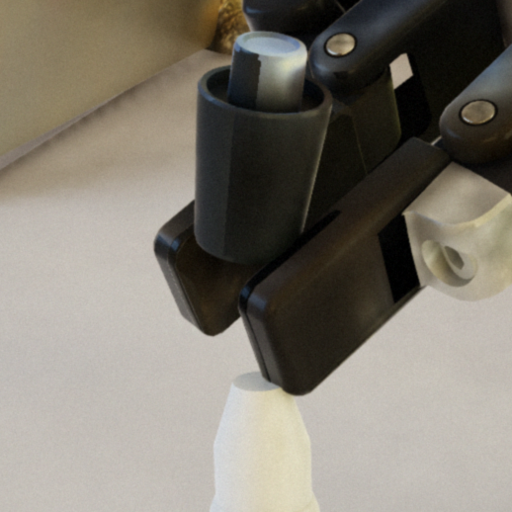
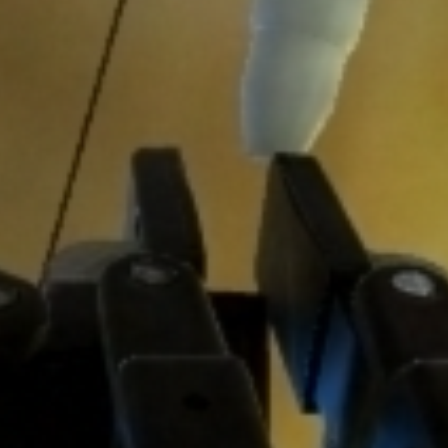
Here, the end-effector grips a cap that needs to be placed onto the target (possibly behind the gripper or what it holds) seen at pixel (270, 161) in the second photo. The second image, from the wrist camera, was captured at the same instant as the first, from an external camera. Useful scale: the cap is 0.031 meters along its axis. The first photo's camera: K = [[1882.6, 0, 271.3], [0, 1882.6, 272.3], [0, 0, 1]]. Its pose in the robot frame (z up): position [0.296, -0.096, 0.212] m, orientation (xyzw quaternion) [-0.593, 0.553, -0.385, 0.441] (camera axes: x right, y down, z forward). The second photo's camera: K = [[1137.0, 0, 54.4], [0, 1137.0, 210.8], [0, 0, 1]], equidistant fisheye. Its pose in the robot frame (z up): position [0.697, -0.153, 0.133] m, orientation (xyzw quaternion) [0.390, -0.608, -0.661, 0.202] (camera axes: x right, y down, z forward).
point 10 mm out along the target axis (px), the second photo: [253, 226]
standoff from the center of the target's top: 21 mm
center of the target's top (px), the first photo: [260, 381]
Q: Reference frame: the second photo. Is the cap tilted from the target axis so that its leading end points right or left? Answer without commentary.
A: left
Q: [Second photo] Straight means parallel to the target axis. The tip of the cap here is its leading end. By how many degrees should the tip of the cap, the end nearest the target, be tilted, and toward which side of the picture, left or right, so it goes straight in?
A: 12° to the right
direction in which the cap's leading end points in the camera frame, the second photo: [0.06, -1.00, 0.04]
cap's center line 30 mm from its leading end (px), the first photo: [270, 46]
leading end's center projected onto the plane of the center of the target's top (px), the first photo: [251, 374]
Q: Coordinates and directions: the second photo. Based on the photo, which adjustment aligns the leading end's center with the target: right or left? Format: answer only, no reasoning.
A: right
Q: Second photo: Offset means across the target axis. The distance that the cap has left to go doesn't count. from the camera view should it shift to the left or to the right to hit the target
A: to the right
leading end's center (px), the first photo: [246, 241]
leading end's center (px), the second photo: [216, 291]
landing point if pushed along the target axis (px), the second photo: [253, 155]
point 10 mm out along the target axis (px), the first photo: [257, 317]
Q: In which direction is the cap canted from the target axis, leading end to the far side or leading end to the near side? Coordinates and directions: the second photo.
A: near side
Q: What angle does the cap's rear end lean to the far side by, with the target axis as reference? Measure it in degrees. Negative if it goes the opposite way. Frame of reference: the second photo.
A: 2
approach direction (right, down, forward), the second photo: [0.27, -0.96, 0.04]
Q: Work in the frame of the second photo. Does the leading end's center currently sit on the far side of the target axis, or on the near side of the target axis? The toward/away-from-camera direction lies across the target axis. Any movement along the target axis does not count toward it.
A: near side
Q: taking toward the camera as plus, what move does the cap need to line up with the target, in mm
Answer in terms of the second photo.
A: -2 mm
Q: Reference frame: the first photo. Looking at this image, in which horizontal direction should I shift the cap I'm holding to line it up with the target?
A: To the right.
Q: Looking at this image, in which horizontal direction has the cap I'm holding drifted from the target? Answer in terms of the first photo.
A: To the left.
